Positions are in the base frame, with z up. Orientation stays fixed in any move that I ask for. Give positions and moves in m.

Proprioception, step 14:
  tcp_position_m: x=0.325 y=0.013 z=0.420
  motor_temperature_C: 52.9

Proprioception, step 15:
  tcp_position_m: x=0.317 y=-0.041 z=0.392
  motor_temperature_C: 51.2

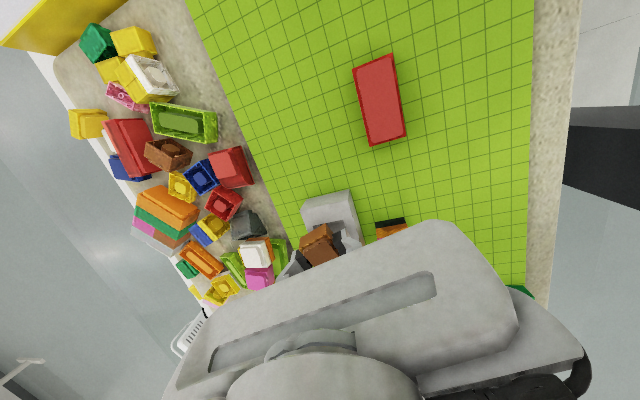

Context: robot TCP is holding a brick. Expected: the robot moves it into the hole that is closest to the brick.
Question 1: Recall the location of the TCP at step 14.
x=0.325 y=0.013 z=0.420
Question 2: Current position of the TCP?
x=0.317 y=-0.041 z=0.392
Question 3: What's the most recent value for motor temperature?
51.2 C
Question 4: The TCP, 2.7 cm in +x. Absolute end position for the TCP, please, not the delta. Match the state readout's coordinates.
x=0.344 y=-0.041 z=0.392
